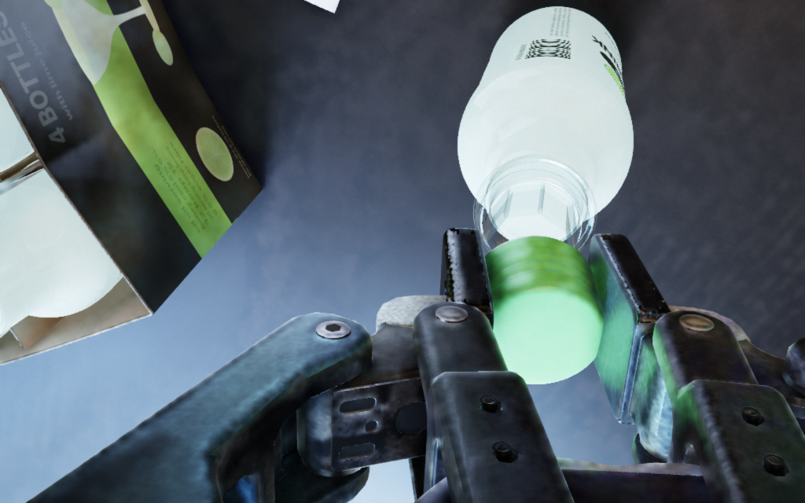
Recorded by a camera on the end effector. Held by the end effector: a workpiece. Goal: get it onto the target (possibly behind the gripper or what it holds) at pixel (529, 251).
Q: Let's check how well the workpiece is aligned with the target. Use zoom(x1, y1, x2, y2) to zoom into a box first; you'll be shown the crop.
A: zoom(390, 130, 620, 360)
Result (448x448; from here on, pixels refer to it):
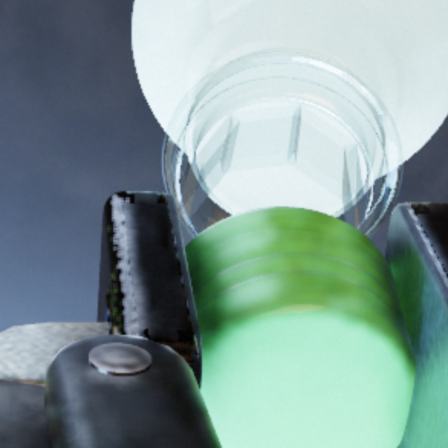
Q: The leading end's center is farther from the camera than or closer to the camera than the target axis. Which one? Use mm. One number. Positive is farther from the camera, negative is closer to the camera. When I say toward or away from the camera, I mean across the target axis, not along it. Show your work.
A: Leading end at (274, 301), target at (270, 237)
Gap along the axis ≈ 3.2 mm
Pushed straight on, it lands at (275, 288)
Its miss has a component of 49.8 px farther from the camera
Scale that way ≈ 8.27 px/mm
Offset = 49.8 / 8.27 = 6.0 mm
Answer: 6.0
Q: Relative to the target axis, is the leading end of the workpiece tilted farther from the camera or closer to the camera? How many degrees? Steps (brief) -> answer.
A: Leading end at (274, 301)
10 mm back along its center line: (284, 358)
If it were straight, that would be at (268, 347)
The difference has a component of 10.4 px farther from the camera
At about 8.54 px/mm, that's 10.4 / 8.54 = 1.2 mm
Its back end leans asin(1.2 / 10) = 7° that way, so its leading end points closer to the camera
Answer: 7 degrees closer
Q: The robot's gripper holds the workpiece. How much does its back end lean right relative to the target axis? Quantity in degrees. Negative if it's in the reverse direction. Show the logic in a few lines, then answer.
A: Leading end at (274, 301)
10 mm back along its center line: (284, 358)
If it were straight, that would be at (268, 347)
The difference has a component of 17.8 px right
At about 9.95 px/mm, that's 17.8 / 9.95 = 1.8 mm
Its back end leans asin(1.8 / 10) = 10° that way, so its leading end points left
Answer: 10
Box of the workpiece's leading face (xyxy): [155, 200, 393, 394]
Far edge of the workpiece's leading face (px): (258, 394)
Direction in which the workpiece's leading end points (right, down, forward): [0.02, -0.55, 0.83]
